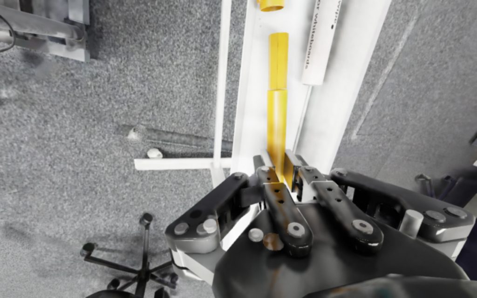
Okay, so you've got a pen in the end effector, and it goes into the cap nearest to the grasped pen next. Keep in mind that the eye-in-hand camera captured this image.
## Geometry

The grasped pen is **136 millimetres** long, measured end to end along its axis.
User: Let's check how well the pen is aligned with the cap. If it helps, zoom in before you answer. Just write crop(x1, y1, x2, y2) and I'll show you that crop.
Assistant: crop(180, 0, 320, 140)
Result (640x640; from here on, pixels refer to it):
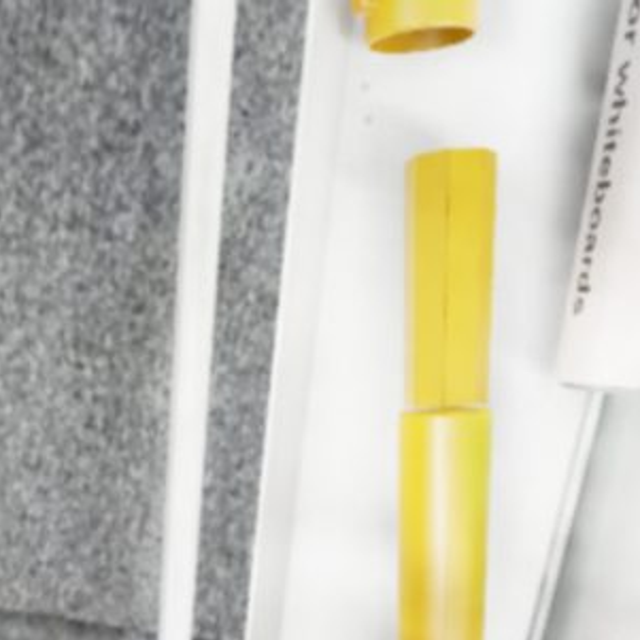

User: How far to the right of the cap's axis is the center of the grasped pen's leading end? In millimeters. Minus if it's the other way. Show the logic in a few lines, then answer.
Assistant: Leading end at (450, 158), cap at (421, 40)
Gap along the axis ≈ 14.7 mm
Pushed straight in, it lands at (452, 38)
Its miss has a component of 31.1 px right
Scale that way ≈ 7.18 px/mm
Offset = 31.1 / 7.18 = 4.3 mm
So: 4.3

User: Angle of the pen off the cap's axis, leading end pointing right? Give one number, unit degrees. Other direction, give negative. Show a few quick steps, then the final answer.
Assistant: Leading end at (450, 158)
50 mm back along its center line: (443, 492)
If it were straight, that would be at (445, 485)
The difference has a component of 2.7 px left
At about 5.81 px/mm, that's 2.7 / 5.81 = 0.5 mm
Its rear end leans asin(0.5 / 50) = 1° that way, so its leading end points right
So: 1

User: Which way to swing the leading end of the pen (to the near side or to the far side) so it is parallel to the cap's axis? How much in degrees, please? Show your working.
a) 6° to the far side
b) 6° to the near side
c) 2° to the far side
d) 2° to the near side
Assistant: Leading end at (450, 158)
50 mm back along its center line: (443, 492)
If it were straight, that would be at (445, 485)
The difference has a component of 7.7 px to the near side
At about 1.47 px/mm, that's 7.7 / 1.47 = 5.2 mm
Its rear end leans asin(5.2 / 50) = 6° that way, so its leading end points to the far side
So: b
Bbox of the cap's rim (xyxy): [369, 26, 474, 52]
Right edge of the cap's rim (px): (475, 33)
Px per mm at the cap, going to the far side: 1.5
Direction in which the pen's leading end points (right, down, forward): [-0.05, -0.93, -0.36]
